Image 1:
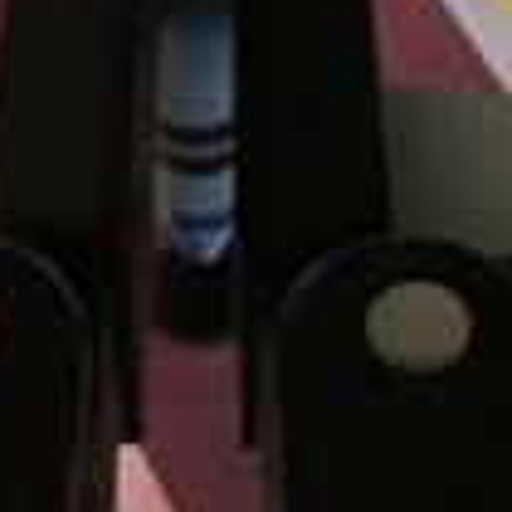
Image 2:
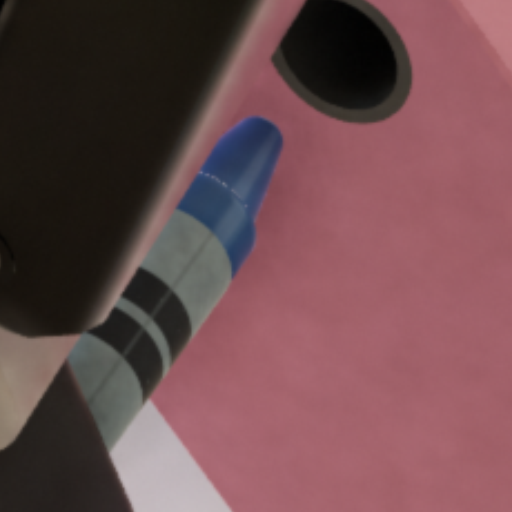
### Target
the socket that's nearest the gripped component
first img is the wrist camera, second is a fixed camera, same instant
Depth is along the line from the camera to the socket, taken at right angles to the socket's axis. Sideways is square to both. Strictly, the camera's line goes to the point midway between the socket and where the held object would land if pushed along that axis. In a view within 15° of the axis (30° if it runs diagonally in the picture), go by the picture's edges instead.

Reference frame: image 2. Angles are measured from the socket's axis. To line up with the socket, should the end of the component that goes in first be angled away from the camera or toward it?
away

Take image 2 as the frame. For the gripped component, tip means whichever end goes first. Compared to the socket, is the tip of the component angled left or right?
Left.
